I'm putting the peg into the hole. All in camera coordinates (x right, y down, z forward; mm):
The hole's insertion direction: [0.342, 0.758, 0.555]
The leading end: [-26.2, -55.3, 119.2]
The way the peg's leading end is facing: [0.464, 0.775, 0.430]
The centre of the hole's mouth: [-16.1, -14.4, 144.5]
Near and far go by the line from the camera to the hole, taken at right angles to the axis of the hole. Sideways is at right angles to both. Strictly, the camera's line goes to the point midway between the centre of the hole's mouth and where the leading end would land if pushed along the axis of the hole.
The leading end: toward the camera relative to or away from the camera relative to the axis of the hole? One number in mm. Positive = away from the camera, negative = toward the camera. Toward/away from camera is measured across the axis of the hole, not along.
1.7

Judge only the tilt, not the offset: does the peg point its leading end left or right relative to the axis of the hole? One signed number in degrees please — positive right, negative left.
6

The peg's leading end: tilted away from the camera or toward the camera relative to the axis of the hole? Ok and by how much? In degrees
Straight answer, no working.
toward, 8°

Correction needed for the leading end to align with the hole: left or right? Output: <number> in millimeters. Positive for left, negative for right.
7.7
